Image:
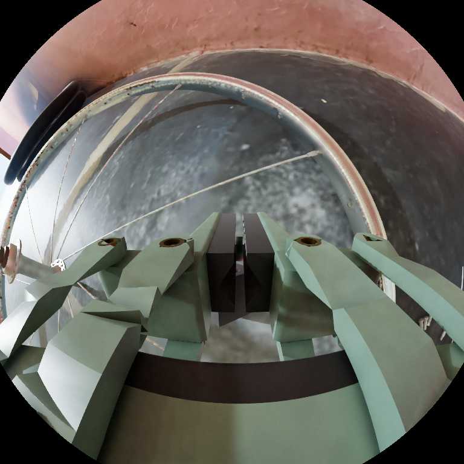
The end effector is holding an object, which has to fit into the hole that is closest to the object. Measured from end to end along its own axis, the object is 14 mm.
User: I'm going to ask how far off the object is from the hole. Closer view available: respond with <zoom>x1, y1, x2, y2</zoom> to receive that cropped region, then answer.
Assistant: <zoom>180, 220, 280, 320</zoom>
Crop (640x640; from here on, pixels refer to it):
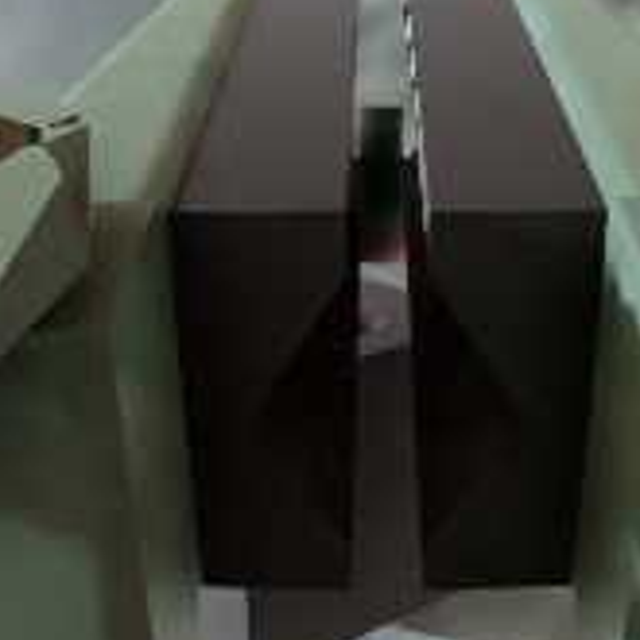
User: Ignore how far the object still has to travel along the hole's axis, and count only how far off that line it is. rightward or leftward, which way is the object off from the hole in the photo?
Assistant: rightward
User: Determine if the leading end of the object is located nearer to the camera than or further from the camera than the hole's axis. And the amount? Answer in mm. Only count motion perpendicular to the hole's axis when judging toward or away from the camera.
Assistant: 7 mm nearer
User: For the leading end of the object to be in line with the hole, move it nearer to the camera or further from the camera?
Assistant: Further
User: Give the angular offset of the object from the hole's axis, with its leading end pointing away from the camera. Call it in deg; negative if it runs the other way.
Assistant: -7
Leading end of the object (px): (381, 262)
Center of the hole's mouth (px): (348, 323)
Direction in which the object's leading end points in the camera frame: [0.00, 1.00, -0.02]
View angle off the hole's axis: 73 deg
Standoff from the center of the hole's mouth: 8 mm
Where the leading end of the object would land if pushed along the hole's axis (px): (381, 346)
